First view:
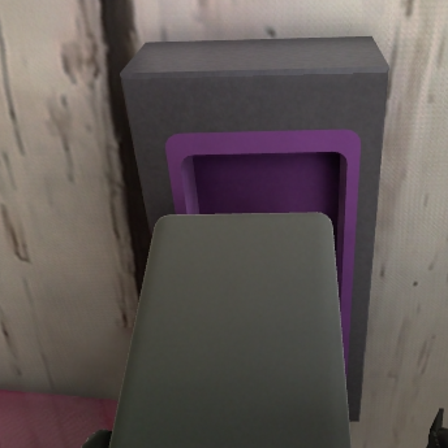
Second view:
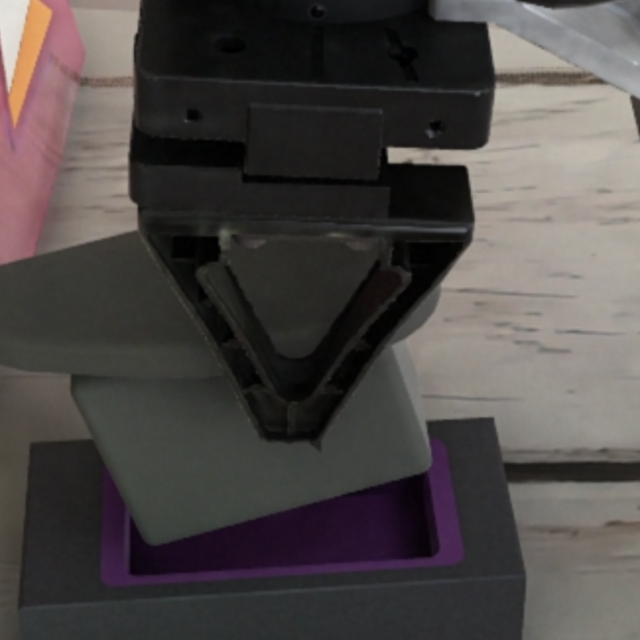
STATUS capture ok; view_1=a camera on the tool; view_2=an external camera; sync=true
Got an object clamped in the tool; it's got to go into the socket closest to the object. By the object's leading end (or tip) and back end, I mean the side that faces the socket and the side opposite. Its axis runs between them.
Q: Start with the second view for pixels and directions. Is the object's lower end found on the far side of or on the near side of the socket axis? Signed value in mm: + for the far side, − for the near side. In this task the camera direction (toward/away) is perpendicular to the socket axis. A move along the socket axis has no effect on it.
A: 3.4
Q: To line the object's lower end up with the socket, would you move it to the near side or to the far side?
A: near side
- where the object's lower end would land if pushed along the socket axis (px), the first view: (255, 273)
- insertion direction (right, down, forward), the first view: [0.01, -0.53, 0.85]
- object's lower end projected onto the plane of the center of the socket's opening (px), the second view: (287, 498)
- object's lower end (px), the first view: (253, 303)
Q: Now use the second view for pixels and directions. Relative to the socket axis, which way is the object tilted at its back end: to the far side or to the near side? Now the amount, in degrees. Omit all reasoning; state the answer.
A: 0°
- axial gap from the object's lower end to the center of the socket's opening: 11.6 mm
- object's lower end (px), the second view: (286, 463)
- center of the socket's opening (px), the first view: (269, 279)
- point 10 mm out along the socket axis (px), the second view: (279, 478)
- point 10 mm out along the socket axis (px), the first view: (268, 304)
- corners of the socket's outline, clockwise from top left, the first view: (178, 155), (347, 151), (337, 373), (209, 375)
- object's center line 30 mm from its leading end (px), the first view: (249, 427)
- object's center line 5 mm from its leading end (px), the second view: (280, 448)
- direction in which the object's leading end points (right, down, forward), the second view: [0.24, 0.77, 0.59]
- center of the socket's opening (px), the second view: (280, 508)
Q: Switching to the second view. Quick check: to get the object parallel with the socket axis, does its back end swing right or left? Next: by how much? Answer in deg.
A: right, 16°
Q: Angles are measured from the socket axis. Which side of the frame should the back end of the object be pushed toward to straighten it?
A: Right
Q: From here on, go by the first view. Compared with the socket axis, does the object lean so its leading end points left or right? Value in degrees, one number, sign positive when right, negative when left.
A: -1
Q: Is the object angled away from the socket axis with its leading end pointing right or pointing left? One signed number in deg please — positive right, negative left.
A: -1
